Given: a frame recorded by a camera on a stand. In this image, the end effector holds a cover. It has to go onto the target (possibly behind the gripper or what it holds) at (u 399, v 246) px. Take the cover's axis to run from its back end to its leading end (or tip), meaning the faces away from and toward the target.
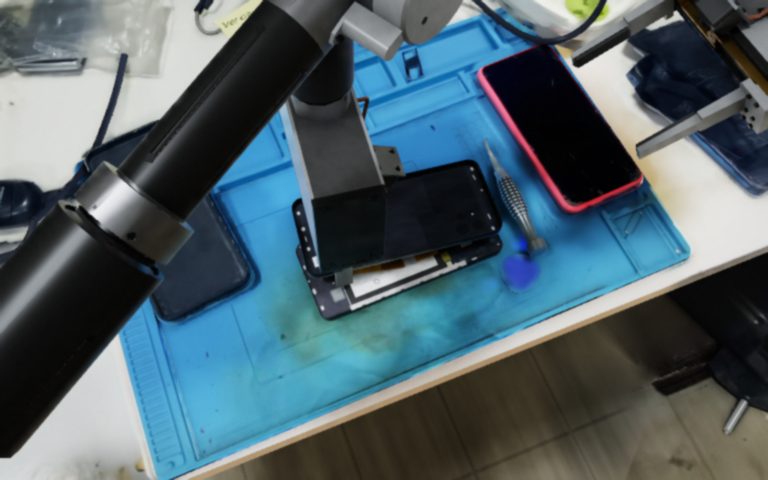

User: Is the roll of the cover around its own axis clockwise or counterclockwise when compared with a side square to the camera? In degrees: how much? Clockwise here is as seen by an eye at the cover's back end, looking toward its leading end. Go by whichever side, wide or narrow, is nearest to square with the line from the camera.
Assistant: Counterclockwise, 16°

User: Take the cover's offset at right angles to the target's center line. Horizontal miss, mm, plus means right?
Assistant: -2.1 mm

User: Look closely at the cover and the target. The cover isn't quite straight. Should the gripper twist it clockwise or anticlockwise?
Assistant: anticlockwise

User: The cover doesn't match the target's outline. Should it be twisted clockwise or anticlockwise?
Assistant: anticlockwise

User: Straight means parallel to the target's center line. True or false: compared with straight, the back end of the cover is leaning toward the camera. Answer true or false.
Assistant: false

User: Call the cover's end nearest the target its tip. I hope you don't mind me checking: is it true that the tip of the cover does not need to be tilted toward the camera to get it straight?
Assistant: Yes

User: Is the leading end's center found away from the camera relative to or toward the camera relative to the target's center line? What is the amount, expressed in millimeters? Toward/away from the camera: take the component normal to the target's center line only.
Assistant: Away, 20.2 mm

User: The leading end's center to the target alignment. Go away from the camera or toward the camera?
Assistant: Toward

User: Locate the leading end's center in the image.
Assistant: x=396, y=220

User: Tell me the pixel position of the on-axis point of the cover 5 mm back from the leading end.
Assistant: x=396, y=217

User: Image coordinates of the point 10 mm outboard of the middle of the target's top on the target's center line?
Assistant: x=399, y=241

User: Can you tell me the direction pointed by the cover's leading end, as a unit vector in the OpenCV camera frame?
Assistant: [0.01, 0.50, 0.87]

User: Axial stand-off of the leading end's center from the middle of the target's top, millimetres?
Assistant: 9.7 mm

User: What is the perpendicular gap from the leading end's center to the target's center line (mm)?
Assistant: 20.3 mm
